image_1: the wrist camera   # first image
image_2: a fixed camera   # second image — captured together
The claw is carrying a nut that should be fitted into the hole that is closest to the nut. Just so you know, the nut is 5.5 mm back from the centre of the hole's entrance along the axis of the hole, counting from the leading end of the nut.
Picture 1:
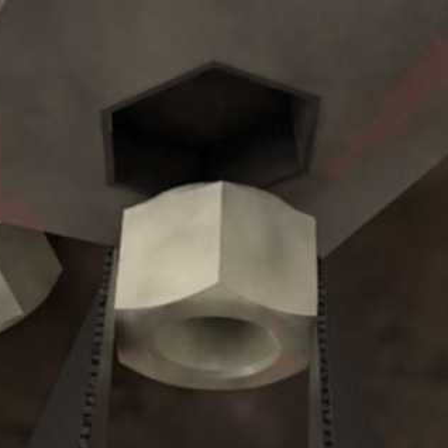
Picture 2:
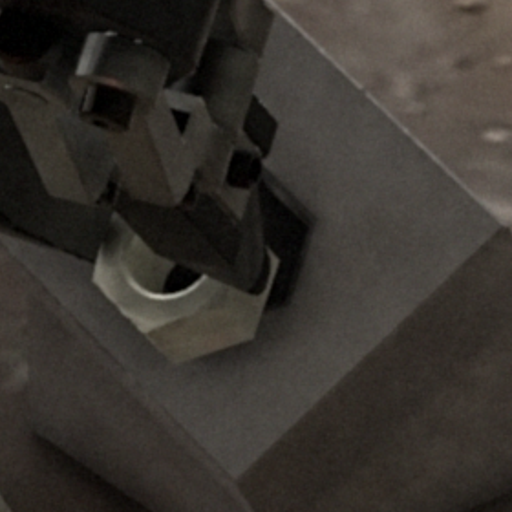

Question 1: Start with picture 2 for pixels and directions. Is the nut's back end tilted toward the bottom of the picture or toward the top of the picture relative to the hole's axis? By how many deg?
Up, 3 deg

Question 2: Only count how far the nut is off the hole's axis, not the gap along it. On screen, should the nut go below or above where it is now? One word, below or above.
above

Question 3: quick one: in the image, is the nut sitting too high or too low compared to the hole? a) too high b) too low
b

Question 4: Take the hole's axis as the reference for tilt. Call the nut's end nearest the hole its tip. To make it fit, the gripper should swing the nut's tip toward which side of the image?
Left

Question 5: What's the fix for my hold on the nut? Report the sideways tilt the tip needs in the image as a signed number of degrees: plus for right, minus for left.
-7°

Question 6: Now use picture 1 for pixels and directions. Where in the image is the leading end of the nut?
(218, 232)

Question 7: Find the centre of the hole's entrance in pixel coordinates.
(210, 143)

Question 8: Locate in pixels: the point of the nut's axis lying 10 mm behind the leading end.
(215, 313)

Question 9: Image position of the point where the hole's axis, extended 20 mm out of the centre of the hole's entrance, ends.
(232, 313)

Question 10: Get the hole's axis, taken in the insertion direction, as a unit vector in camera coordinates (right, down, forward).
[-0.12, -0.82, 0.55]

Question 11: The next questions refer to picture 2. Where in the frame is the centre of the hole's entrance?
(228, 243)

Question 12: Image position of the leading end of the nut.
(204, 290)

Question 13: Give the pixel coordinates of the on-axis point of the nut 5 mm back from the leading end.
(191, 276)

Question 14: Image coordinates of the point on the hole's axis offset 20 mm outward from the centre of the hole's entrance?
(197, 193)

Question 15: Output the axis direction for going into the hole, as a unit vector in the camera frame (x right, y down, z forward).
[0.19, 0.38, 0.90]

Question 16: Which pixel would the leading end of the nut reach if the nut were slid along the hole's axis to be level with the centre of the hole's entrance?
(212, 303)

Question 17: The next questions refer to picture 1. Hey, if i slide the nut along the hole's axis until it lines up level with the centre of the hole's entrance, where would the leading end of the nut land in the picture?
(213, 190)

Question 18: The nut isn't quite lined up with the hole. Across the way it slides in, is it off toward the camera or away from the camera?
away

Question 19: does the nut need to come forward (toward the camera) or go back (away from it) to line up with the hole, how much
forward, 8.7 mm

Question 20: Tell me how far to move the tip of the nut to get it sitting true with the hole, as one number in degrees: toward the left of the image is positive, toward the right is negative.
8°

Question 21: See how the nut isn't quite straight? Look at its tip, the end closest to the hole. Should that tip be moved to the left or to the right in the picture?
Left
